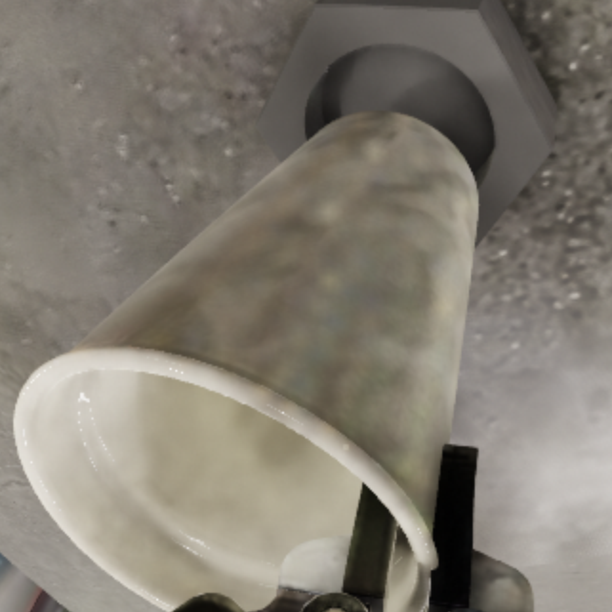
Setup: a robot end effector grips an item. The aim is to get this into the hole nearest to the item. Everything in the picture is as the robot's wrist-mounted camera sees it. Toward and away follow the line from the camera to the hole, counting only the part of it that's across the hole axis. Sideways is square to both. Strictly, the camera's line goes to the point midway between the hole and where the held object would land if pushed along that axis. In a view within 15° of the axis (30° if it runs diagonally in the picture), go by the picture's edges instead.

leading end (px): (386, 196)
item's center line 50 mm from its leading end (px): (345, 272)
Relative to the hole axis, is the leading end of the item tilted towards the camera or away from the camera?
away
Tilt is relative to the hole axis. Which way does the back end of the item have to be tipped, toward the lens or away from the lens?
Away from the lens
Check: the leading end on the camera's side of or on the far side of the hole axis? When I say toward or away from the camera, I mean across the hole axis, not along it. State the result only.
far side
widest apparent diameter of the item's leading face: 184 px
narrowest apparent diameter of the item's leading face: 158 px
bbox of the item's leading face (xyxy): [299, 109, 478, 273]
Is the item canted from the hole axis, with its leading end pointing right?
yes
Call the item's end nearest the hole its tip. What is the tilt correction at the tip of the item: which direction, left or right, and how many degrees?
Left, 2°
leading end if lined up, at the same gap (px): (379, 170)
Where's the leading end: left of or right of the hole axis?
right
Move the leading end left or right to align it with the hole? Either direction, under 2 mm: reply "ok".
left
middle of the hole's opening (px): (397, 136)
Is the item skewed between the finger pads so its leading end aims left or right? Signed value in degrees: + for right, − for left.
7
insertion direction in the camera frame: [0.20, -0.52, 0.83]
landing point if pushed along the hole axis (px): (403, 160)
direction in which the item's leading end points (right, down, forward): [0.21, -0.46, 0.86]
